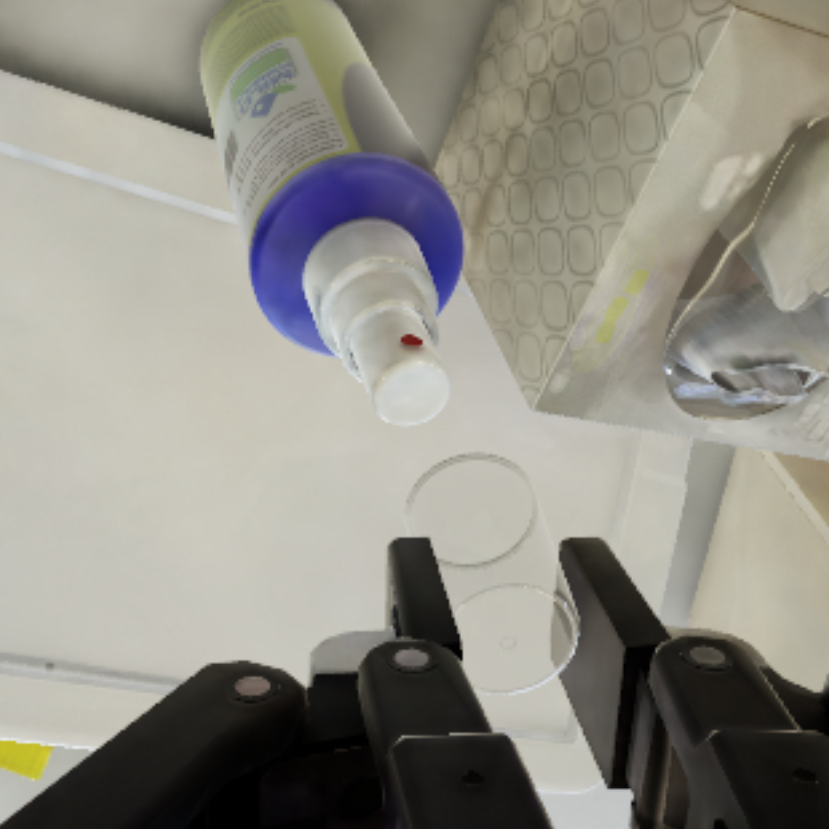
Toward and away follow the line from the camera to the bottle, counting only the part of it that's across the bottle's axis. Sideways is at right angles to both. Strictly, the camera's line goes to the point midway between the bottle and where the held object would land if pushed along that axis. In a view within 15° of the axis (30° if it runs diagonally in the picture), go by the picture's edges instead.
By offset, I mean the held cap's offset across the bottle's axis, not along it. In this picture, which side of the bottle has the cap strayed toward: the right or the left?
It has strayed toward the right.
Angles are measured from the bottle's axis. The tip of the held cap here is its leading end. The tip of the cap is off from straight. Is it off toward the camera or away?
away
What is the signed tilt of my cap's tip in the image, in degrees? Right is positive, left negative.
4°
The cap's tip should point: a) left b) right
a
